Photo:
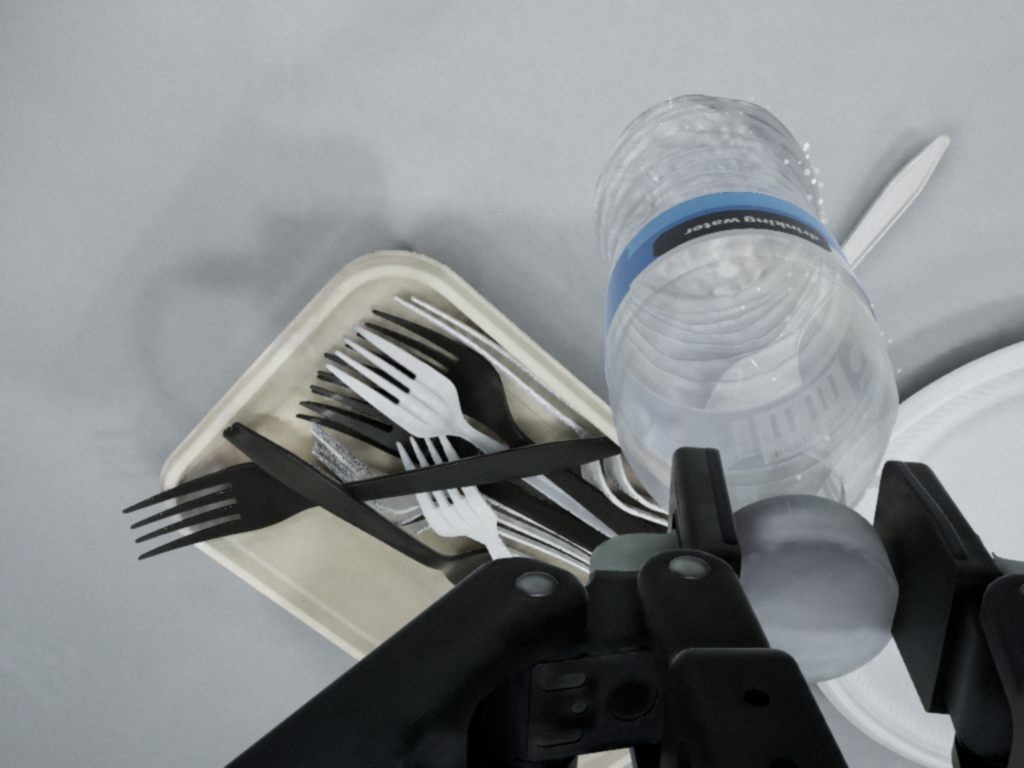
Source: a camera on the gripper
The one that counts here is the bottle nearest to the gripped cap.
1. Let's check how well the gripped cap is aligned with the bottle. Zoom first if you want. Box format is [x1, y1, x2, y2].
[560, 390, 930, 760]
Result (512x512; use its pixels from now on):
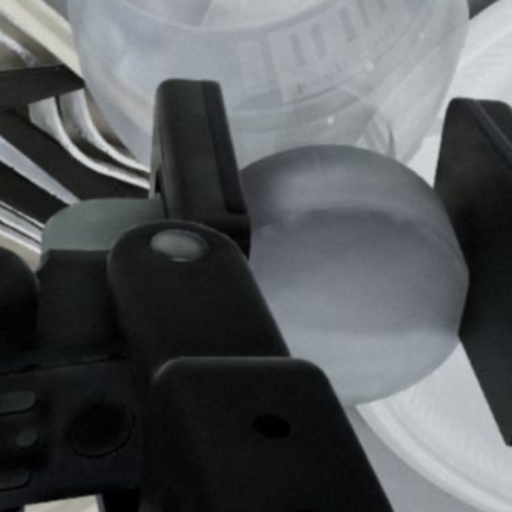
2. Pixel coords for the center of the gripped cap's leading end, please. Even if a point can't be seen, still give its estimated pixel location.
(318, 243)
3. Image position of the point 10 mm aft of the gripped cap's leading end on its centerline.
(332, 301)
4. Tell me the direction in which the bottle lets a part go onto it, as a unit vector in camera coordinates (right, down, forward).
[0.08, -0.49, 0.87]
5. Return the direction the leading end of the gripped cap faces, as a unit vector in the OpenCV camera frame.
[0.08, -0.49, 0.87]
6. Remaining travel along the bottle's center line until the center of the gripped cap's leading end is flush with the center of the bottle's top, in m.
0.0140 m
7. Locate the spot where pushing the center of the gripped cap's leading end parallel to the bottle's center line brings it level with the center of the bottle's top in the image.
(300, 171)
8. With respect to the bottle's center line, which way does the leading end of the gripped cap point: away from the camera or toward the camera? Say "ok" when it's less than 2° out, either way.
ok
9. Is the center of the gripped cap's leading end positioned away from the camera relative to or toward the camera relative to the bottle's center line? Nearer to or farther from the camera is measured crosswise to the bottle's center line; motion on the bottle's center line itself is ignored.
Toward
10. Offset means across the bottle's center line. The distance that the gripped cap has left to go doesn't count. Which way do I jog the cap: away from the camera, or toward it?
away
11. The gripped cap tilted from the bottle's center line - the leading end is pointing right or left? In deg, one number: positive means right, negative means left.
+0.2
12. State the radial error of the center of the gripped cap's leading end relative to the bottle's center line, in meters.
0.0052
